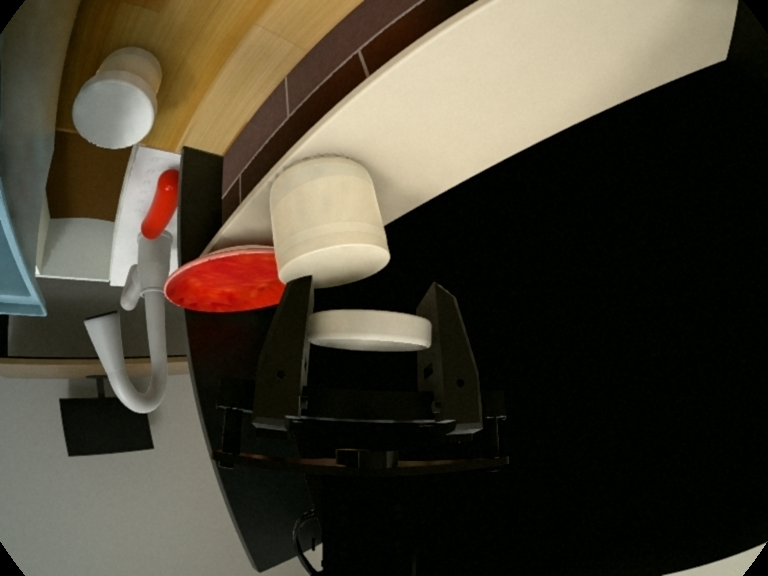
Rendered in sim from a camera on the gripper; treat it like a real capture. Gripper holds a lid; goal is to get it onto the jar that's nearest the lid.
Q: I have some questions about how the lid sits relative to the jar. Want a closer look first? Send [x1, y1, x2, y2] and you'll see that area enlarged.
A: [180, 180, 450, 450]
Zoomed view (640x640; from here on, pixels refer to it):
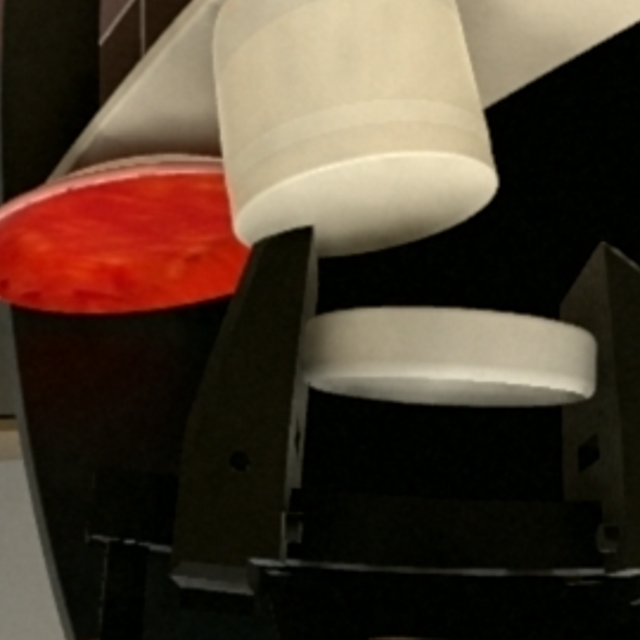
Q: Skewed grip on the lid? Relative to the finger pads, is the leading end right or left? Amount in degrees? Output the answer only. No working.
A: left, 0.1 degrees
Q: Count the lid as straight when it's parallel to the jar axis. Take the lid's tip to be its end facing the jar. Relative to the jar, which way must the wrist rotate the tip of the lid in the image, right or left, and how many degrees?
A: Left, 15.1 degrees
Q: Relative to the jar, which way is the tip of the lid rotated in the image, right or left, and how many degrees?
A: Right, 15.1 degrees
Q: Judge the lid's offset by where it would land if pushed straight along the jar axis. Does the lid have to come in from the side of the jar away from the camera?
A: Yes
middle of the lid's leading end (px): (449, 337)
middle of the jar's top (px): (367, 213)
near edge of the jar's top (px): (351, 162)
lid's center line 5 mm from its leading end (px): (448, 369)
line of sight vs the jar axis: 70.7 degrees
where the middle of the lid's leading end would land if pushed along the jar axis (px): (425, 225)
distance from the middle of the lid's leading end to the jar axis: 14 mm
